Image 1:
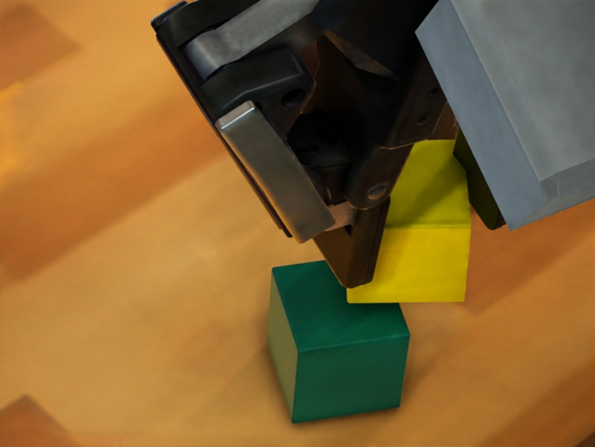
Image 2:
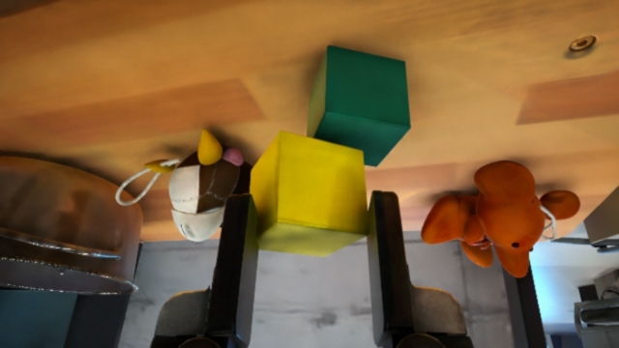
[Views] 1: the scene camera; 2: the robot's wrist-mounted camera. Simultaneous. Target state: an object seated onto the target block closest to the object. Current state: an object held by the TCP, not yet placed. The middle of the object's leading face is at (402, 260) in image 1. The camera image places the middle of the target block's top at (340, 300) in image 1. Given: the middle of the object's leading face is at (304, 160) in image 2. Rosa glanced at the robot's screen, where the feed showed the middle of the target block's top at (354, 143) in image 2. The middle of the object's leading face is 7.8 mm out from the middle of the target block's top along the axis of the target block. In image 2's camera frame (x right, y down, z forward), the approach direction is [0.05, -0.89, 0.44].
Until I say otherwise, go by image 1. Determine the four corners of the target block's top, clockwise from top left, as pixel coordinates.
(270, 265), (381, 250), (412, 335), (298, 352)
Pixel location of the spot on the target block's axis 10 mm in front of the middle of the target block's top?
(343, 273)
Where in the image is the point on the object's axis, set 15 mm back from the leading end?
(405, 220)
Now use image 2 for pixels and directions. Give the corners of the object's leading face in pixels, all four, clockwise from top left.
(280, 129), (363, 149), (322, 183), (250, 169)
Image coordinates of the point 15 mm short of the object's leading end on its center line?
(304, 200)
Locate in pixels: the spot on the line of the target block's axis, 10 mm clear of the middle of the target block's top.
(354, 168)
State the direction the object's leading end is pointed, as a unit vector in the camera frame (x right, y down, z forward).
[-0.01, -0.89, 0.45]
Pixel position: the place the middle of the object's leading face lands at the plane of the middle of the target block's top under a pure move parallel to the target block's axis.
(305, 140)
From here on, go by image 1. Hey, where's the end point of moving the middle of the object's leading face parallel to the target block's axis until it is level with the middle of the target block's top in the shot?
(399, 280)
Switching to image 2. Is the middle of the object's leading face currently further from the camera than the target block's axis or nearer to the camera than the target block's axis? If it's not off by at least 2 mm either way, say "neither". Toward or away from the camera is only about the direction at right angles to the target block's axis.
neither
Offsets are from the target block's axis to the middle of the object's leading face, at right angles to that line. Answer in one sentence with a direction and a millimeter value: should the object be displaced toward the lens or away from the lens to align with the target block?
It should be displaced 0.9 mm away from the lens.
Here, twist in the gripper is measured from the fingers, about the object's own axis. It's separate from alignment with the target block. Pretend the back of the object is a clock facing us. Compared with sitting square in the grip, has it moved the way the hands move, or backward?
It has moved the way the hands move, 27°.
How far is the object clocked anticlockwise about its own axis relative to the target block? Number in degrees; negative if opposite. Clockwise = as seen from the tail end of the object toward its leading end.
-12
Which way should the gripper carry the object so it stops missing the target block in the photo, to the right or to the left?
It should carry it to the right.
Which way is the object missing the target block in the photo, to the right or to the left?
It's missing it to the left.
